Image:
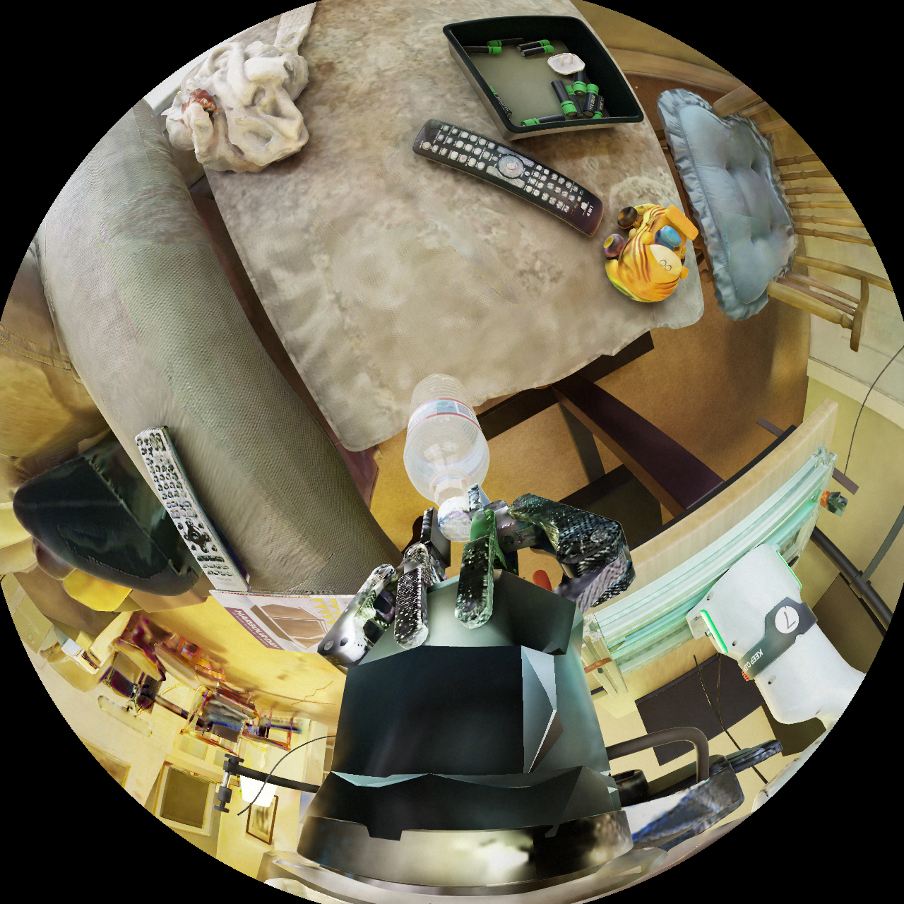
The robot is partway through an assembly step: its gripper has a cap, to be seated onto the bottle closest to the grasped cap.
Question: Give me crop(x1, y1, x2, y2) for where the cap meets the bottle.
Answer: crop(420, 460, 520, 560)
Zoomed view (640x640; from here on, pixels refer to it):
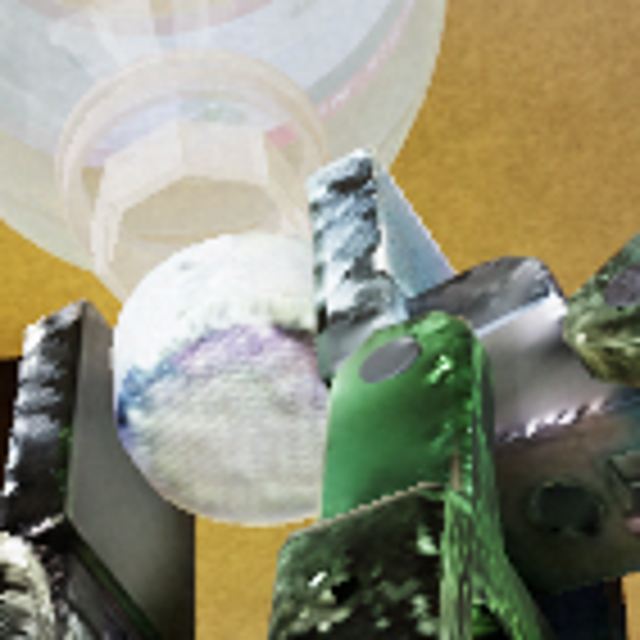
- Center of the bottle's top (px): (204, 251)
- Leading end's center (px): (257, 353)
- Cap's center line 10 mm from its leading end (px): (262, 415)
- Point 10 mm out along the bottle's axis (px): (212, 315)
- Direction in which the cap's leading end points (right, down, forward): [-0.02, -0.39, 0.92]
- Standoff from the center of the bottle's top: 11.8 mm
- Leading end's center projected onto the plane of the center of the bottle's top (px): (245, 276)

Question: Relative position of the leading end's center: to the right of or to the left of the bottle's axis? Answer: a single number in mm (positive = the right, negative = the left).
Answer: 3.6

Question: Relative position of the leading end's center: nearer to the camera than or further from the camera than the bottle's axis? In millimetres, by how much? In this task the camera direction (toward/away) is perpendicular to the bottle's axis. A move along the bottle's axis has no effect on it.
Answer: 3.8 mm further

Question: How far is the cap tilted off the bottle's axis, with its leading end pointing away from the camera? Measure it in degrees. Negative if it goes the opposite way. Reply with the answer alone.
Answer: 6

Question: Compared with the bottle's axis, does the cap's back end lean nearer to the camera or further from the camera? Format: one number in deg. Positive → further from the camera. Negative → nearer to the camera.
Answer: -6

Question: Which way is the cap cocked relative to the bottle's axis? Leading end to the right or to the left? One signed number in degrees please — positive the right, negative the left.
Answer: 2
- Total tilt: 6°
